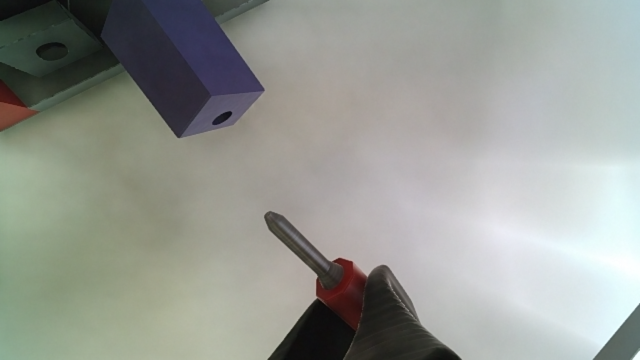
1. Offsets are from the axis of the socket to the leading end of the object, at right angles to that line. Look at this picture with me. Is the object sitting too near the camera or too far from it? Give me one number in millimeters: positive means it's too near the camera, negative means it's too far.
+4.2 mm

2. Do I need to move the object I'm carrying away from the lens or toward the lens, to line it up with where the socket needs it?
I need to move it away from the lens.

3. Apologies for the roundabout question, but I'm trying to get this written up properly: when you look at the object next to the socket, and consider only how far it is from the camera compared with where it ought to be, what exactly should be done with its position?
Move it farther from the camera

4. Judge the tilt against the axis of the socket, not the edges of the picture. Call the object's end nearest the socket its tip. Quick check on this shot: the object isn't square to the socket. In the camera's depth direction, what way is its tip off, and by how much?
Toward the camera, 16°

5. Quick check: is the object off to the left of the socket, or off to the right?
It's off to the left.

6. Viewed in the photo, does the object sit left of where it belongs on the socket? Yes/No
Yes

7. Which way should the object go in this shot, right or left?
It should go right.

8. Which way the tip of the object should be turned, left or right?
It should be turned to the right.

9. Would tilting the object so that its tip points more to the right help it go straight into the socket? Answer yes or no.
yes
